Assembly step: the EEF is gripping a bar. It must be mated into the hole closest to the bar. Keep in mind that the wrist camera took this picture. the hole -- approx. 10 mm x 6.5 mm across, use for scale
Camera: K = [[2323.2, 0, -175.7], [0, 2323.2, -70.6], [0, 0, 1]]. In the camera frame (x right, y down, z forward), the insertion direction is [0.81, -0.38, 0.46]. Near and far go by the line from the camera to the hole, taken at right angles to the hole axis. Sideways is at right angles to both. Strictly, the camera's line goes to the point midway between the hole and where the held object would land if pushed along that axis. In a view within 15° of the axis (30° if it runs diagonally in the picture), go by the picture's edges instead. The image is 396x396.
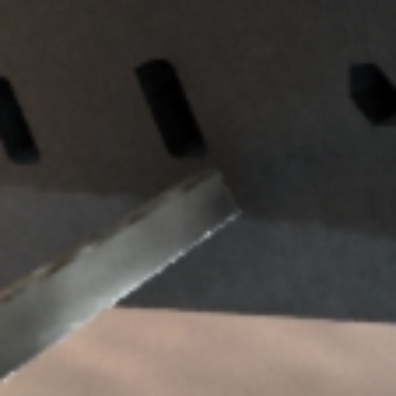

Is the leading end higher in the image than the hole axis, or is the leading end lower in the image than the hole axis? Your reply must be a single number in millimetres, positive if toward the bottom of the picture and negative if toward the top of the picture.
+8.8
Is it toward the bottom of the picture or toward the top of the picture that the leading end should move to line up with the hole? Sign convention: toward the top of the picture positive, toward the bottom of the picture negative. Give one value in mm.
+8.8
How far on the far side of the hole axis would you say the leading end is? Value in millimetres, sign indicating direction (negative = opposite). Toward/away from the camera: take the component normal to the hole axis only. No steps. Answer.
-2.9
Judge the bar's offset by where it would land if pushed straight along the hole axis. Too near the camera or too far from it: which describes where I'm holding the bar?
Too near the camera.
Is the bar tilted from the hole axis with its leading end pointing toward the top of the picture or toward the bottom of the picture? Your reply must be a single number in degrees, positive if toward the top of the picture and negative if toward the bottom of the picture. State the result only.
+1
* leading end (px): (226, 188)
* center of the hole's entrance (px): (170, 109)
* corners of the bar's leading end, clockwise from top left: (208, 164), (224, 164), (244, 213), (227, 212)
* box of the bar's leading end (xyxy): [208, 164, 244, 213]
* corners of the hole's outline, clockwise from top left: (130, 62), (170, 58), (211, 157), (170, 158)
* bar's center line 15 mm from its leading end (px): (105, 263)
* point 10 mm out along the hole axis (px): (89, 154)
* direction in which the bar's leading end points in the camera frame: [0.79, -0.39, 0.47]
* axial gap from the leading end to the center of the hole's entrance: 1.0 mm
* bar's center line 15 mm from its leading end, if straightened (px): (103, 261)
